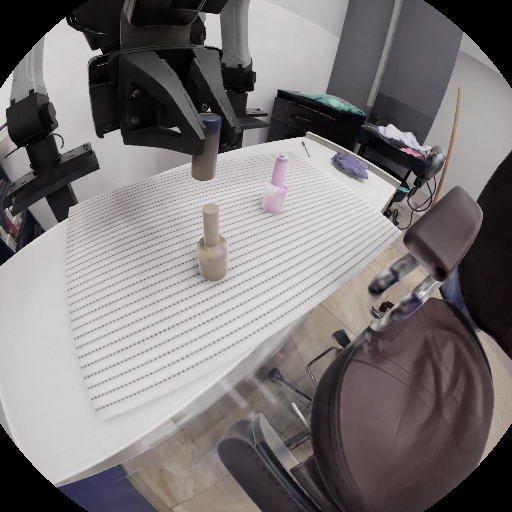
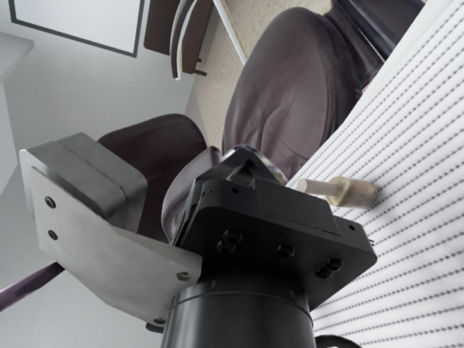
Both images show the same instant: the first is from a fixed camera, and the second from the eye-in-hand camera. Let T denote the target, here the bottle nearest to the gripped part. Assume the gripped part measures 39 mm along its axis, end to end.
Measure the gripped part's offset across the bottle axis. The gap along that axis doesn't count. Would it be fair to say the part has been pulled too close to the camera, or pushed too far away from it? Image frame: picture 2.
pulled

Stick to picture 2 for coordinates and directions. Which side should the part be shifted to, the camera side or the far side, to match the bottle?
The far side, 5 mm.

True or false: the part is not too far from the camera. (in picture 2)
True

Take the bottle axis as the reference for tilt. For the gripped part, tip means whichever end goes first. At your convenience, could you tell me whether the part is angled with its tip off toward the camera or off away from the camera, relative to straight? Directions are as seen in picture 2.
Toward

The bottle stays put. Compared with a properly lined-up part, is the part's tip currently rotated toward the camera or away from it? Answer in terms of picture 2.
The tip is rotated 5° toward the camera.

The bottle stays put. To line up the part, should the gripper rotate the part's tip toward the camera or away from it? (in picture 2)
Rotate the tip 5° away from the camera.

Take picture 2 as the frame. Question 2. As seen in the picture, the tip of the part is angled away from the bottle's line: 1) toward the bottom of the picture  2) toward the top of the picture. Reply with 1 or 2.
1

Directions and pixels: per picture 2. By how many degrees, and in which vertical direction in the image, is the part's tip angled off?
5° down
